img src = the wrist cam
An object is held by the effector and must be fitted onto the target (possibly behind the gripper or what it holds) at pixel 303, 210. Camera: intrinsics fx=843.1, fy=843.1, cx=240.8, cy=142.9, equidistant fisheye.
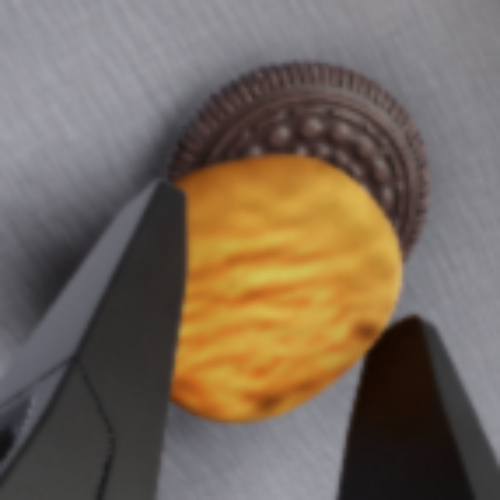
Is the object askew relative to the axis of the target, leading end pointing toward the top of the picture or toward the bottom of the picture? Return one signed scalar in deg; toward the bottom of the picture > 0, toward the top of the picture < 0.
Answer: -7
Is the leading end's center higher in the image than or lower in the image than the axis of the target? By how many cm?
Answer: 0.96 cm lower
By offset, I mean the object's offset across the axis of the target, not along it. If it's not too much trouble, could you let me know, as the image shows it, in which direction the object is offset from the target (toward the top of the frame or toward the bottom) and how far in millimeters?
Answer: Toward the bottom of the frame, 9.6 mm
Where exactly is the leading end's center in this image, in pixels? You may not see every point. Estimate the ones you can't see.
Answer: (251, 286)
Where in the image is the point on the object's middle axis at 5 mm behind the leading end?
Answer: (260, 303)
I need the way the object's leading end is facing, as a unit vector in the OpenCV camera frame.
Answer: [-0.26, -0.36, 0.90]
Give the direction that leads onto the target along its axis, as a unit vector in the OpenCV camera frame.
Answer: [-0.21, -0.24, 0.95]
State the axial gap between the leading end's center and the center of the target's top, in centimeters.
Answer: 0.50
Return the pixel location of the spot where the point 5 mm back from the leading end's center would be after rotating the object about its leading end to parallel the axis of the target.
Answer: (259, 300)
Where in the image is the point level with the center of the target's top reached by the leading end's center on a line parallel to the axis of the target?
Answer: (244, 273)
